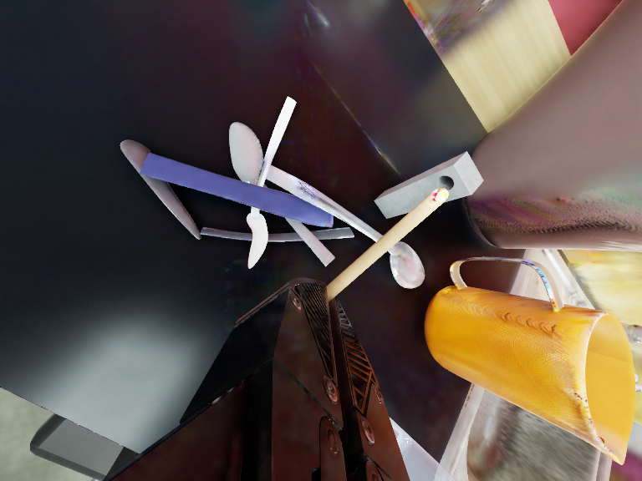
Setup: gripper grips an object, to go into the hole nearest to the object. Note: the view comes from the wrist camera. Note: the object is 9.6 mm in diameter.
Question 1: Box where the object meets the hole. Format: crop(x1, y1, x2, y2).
crop(400, 130, 500, 230)
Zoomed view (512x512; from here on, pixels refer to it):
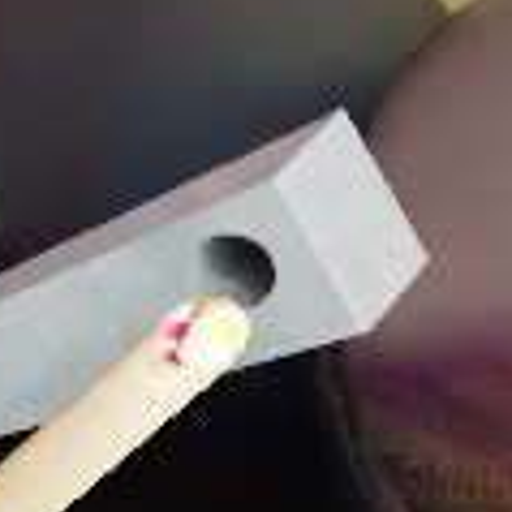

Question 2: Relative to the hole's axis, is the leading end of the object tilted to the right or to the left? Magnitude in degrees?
4° right

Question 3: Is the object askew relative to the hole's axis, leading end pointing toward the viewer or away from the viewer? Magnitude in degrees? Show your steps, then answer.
Leading end at (229, 312)
30 mm back along its center line: (59, 462)
If it were straight, that would be at (97, 453)
The difference has a component of 35.3 px away from the viewer
At about 6.14 px/mm, that's 35.3 / 6.14 = 5.7 mm
Its back end leans asin(5.7 / 30) = 11° that way, so its leading end points toward the viewer
Answer: 11° toward
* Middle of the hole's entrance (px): (229, 272)
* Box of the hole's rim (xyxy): [186, 234, 276, 310]
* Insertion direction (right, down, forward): [0.71, -0.62, 0.34]
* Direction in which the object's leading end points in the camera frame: [0.76, -0.63, 0.14]
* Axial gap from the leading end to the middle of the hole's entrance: 5.8 mm
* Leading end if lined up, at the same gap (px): (206, 297)
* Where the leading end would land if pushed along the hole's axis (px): (252, 288)
